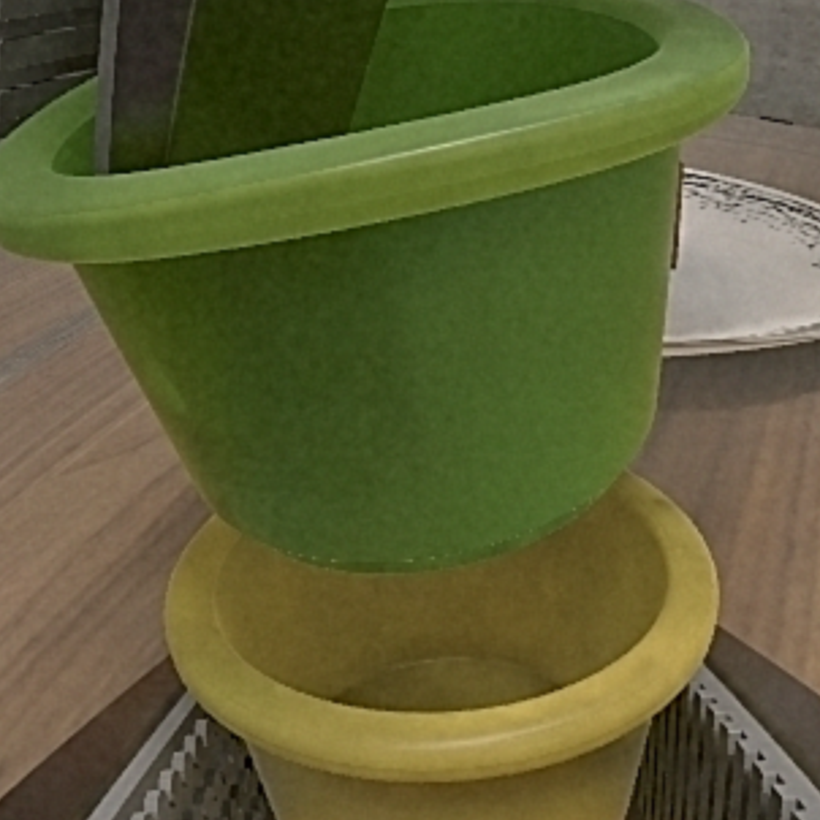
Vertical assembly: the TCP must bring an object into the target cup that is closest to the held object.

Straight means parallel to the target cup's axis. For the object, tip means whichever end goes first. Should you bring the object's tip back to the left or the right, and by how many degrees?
The left, 6°
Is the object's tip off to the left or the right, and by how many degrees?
The right, 6°
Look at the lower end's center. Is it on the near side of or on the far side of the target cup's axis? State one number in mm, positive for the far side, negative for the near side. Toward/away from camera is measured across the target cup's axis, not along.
-2
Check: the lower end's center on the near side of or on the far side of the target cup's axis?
Near side
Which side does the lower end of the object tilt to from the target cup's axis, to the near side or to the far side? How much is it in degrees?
Far side, 12°
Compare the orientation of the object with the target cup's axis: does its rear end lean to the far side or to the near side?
Near side
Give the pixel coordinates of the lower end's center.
(422, 424)
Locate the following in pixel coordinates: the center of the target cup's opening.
(438, 549)
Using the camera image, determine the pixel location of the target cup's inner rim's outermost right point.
(665, 540)
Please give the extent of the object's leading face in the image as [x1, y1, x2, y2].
[221, 316, 634, 576]
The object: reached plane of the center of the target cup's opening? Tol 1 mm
No
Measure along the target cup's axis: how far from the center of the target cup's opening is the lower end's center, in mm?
15 mm
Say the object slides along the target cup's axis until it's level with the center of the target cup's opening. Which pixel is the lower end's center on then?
(432, 560)
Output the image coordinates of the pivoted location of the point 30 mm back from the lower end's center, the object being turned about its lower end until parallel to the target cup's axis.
(398, 79)
